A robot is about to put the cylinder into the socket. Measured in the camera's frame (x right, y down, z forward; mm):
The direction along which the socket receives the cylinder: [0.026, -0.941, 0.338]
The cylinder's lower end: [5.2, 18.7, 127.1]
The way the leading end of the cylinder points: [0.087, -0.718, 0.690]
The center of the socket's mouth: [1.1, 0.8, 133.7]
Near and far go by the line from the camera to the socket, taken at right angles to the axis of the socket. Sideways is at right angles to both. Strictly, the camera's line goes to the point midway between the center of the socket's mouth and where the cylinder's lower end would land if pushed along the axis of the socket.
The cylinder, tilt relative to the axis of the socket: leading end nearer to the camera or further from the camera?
Further
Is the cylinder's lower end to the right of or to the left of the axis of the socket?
Right
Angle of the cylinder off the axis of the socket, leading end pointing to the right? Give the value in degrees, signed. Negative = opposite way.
+3
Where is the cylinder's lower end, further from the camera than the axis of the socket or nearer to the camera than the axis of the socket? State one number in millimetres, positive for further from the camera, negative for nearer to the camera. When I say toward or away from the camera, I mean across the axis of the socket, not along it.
0.0
